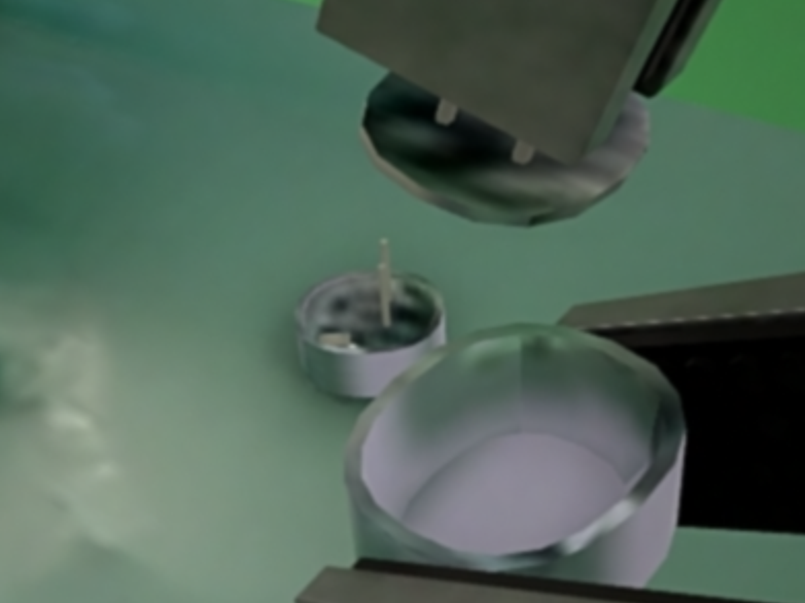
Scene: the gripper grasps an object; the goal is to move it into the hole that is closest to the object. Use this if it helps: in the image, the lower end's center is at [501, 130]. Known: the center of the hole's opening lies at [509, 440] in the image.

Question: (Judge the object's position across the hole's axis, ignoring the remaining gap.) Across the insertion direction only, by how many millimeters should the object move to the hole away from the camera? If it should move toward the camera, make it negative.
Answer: -16 mm
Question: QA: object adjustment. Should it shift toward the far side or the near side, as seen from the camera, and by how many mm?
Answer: Near side, 16 mm
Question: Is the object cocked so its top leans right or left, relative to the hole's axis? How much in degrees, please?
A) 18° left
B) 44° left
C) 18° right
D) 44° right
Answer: C
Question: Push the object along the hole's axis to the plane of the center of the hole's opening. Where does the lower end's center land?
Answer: [504, 301]
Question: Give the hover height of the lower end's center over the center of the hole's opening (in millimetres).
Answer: 19 mm
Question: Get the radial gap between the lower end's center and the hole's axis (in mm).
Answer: 16 mm
